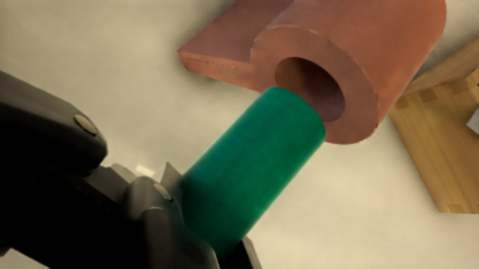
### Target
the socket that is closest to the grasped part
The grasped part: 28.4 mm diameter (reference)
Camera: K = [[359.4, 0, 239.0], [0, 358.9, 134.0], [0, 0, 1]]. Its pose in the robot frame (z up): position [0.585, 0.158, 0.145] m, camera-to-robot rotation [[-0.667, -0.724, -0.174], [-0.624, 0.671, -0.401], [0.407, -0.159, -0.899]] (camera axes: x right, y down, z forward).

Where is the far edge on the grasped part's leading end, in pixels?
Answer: [283, 128]
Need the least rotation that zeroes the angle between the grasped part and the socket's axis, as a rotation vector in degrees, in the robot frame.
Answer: [4, 0, 0]
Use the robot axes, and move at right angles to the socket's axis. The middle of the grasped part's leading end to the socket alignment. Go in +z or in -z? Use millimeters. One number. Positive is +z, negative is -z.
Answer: -4.3
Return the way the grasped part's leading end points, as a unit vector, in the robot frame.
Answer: [0.00, -1.00, 0.08]
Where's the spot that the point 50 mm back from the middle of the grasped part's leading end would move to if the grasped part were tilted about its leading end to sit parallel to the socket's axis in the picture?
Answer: [202, 221]
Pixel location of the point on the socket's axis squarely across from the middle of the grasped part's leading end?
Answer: [286, 116]
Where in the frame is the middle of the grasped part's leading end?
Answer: [294, 115]
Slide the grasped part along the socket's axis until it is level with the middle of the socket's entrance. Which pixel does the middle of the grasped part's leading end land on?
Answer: [316, 90]
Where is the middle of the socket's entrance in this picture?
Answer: [308, 91]
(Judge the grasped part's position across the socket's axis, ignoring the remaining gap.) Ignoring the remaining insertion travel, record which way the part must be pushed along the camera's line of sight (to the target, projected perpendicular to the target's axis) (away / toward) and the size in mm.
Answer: Away, 3.8 mm
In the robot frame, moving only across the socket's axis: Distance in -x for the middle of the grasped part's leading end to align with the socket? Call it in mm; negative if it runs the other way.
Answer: -1.1
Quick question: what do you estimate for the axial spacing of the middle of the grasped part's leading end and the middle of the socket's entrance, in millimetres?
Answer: 14.9 mm
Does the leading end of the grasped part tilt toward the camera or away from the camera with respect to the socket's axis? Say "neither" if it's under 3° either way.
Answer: Toward
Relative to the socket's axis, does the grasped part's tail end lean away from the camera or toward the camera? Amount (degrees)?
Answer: Away, 4°
